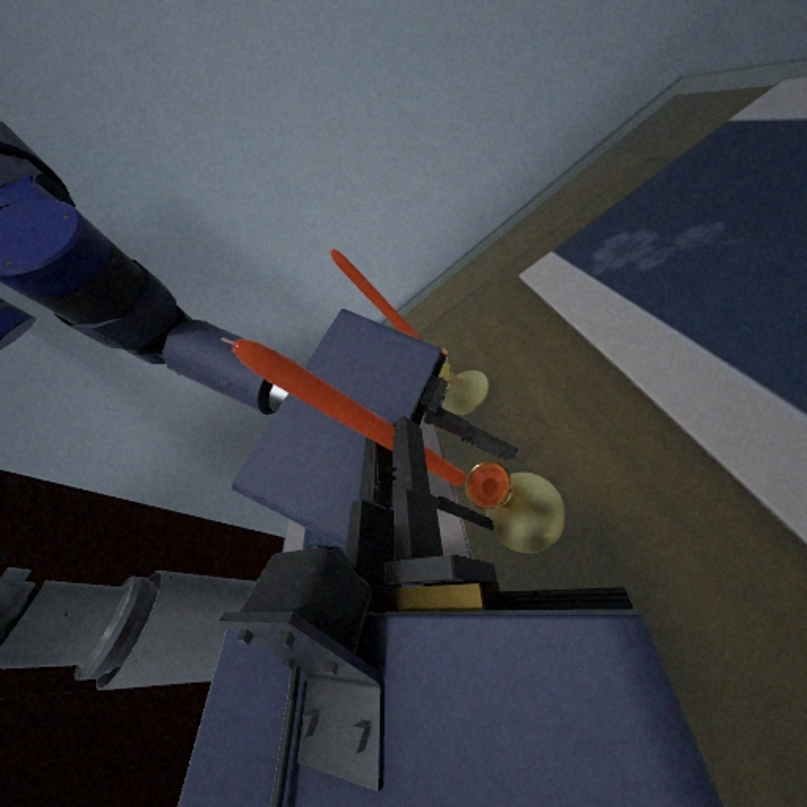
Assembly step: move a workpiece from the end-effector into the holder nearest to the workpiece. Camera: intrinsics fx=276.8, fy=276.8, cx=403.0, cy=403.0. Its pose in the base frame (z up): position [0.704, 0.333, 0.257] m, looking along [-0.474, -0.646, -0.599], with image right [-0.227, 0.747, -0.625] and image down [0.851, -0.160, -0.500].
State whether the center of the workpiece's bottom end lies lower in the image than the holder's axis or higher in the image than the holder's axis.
Lower
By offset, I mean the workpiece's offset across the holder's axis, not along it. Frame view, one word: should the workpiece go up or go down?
up
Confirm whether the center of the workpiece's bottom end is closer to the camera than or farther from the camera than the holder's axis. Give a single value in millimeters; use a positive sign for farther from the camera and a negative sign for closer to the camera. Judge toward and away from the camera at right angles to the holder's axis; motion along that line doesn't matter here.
12.2
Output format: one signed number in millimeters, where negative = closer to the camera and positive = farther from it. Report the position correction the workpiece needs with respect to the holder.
-12.2
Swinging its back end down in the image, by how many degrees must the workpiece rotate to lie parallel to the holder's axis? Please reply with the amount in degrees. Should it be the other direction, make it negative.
-1
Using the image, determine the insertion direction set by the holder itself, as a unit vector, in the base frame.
[0.00, 0.00, -1.00]
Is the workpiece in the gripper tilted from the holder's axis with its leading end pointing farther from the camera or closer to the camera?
Farther
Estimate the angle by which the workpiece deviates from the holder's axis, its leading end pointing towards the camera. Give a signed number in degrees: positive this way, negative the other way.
-8
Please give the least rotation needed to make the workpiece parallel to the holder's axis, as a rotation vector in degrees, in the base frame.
[6, -5, 0]
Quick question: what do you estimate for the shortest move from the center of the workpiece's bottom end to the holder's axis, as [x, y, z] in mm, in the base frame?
[-0.9, 14.6, 0.0]
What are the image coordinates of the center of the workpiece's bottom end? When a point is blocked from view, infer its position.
(458, 478)
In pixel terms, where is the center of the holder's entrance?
(486, 484)
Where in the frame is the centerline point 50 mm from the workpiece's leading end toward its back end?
(423, 457)
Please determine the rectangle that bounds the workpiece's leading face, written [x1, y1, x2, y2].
[451, 470, 466, 486]
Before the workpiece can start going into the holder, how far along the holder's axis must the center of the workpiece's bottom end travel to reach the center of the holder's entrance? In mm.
14.0 mm
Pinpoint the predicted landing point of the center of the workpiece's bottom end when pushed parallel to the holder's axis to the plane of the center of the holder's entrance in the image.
(468, 484)
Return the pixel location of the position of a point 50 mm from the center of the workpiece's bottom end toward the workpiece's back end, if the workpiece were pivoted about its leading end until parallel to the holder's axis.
(417, 450)
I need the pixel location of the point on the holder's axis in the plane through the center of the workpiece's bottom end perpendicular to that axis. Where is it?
(477, 477)
